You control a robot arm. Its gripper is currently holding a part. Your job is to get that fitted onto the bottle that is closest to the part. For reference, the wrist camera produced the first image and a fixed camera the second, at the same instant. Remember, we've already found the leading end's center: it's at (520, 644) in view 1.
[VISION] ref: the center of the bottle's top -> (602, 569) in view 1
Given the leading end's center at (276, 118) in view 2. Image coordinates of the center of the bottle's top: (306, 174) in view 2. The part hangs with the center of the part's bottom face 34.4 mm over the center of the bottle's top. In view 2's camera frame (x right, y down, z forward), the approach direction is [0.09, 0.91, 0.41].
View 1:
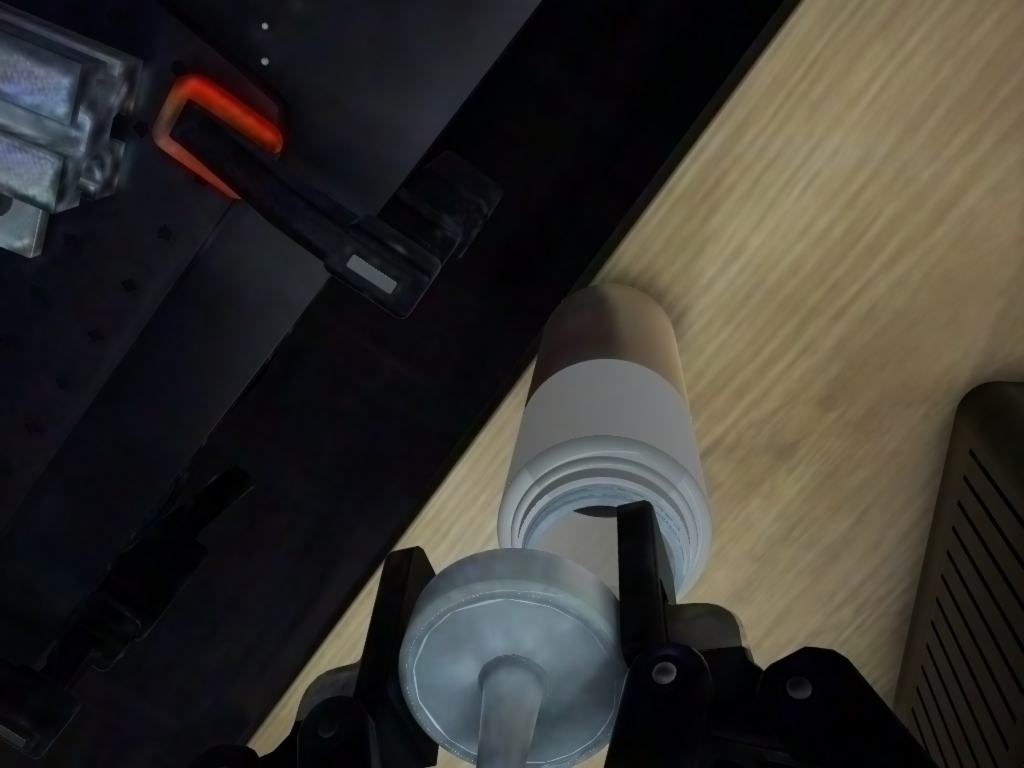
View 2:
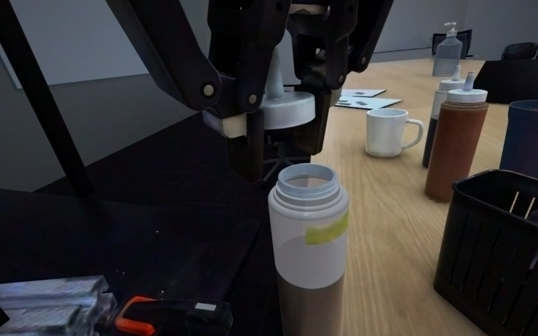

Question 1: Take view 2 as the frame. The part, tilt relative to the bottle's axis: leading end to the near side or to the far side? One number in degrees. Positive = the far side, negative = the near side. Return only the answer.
0

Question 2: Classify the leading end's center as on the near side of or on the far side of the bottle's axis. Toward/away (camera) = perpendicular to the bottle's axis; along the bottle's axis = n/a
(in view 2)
near side

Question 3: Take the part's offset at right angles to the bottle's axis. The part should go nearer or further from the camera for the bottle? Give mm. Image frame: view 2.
Further, 1.7 mm.

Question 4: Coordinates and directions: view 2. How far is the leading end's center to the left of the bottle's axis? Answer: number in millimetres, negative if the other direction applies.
15.0

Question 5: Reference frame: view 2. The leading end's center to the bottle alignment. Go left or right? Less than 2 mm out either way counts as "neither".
right

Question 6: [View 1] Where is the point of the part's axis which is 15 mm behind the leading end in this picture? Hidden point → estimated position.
(510, 702)

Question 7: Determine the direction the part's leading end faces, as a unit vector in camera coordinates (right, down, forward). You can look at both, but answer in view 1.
[0.11, -0.36, 0.93]

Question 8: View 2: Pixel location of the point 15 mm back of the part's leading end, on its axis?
(274, 88)

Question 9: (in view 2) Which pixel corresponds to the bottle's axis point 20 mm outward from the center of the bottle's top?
(305, 141)

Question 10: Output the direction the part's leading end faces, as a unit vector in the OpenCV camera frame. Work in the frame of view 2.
[0.10, 0.90, 0.42]

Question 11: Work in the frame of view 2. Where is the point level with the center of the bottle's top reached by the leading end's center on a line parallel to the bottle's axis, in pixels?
(281, 176)

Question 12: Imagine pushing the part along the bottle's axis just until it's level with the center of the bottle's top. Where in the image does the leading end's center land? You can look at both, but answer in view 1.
(536, 544)
